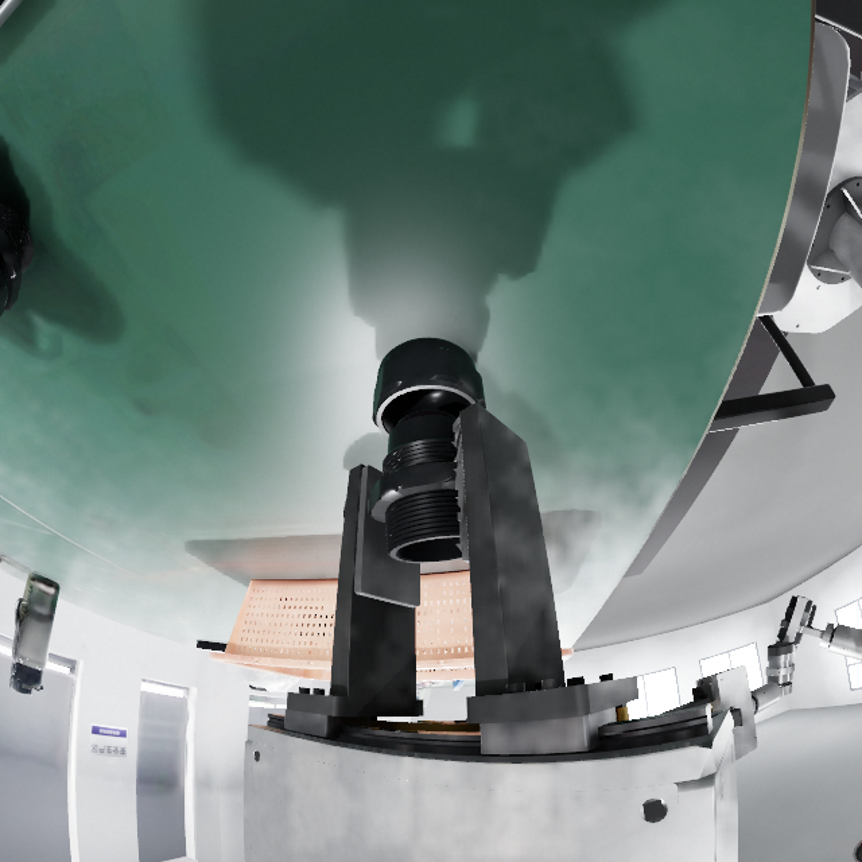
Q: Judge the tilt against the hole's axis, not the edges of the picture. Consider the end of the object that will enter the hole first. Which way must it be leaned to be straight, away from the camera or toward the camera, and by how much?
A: Away from the camera, 5°

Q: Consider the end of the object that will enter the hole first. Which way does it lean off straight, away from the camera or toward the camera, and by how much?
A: Toward the camera, 5°

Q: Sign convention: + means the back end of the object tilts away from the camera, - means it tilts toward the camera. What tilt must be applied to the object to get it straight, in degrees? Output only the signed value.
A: -5

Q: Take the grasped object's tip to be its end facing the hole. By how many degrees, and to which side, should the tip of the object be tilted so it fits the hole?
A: 4° to the right

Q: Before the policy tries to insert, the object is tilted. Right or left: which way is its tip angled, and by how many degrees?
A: Left, 4 degrees

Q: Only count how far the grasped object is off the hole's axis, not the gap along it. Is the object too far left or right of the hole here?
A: left

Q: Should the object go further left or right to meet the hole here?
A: right
